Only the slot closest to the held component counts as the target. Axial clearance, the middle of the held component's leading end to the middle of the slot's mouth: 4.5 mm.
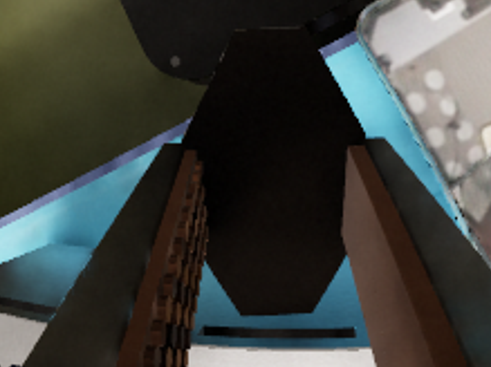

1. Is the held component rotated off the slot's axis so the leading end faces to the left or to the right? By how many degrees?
Left, 1°

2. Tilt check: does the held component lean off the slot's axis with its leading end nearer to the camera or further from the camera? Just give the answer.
Further

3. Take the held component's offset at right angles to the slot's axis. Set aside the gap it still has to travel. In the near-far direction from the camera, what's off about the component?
It's too far from the camera.

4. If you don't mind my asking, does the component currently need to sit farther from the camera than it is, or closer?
closer

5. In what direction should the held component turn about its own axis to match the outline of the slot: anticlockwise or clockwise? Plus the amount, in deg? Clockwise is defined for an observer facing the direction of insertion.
Clockwise, 9°
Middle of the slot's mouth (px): [276, 333]
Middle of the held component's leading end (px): [276, 312]
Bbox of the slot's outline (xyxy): [197, 325, 356, 337]
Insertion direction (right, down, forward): [0.04, 1.00, -0.09]
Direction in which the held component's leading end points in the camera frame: [0.05, 0.96, 0.28]
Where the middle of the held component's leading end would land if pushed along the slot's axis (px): [277, 330]
